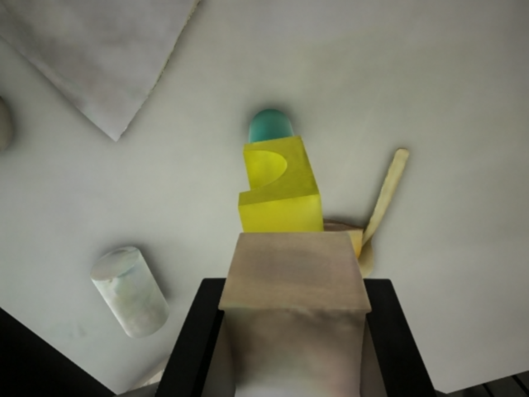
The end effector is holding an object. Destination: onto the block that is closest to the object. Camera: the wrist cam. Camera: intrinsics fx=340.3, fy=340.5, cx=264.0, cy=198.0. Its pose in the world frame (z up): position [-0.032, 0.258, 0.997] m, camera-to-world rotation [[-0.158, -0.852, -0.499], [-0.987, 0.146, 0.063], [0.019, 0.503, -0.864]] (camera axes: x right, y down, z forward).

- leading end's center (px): [294, 275]
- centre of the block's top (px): [284, 233]
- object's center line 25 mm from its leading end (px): [294, 349]
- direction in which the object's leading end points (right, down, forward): [0.08, -0.41, 0.91]
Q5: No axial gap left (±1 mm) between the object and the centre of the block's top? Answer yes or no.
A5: no
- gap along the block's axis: 32 mm
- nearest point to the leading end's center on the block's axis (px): [291, 299]
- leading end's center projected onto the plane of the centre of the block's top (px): [286, 213]
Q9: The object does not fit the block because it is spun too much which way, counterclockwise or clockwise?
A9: clockwise
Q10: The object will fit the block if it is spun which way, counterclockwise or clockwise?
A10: counterclockwise
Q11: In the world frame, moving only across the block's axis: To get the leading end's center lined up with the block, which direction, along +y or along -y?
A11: +y
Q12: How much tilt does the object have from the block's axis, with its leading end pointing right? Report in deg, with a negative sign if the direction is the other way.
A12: +5
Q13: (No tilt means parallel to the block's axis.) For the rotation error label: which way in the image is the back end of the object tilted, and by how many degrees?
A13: Left, 5°
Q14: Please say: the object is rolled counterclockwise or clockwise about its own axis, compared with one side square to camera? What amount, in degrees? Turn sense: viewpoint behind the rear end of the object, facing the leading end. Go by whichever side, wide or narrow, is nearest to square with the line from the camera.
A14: counterclockwise, 1°
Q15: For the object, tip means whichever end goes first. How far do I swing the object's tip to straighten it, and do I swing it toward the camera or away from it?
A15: 6°, toward the camera
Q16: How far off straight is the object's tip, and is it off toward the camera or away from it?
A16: 6°, away from the camera
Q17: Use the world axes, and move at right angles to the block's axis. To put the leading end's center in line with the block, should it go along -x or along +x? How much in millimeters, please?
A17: -x, 9 mm
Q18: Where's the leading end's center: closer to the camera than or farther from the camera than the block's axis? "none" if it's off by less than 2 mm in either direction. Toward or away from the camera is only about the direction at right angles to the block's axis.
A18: closer
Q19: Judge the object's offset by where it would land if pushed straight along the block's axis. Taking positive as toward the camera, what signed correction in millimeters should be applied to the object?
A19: -9 mm
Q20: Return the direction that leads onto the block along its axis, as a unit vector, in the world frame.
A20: [0.00, 0.00, -1.00]
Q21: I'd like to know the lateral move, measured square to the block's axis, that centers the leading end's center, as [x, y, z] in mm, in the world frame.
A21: [-9.0, 1.9, 0.0]
